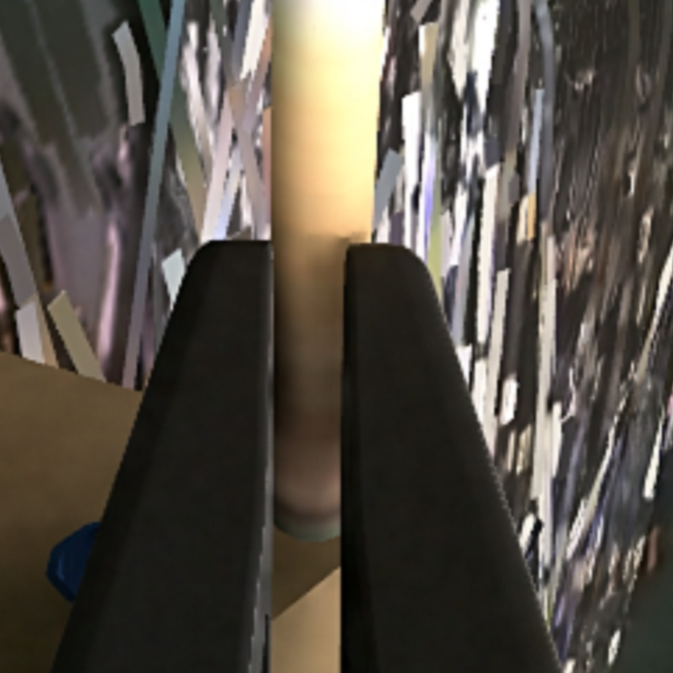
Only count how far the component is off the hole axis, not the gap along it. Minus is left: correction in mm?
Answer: -8.3 mm

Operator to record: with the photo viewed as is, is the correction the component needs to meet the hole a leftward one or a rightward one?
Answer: Leftward

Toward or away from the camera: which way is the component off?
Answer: Toward the camera

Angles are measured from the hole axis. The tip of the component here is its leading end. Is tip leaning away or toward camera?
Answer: away

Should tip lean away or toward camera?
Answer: toward

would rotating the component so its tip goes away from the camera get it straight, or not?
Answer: no
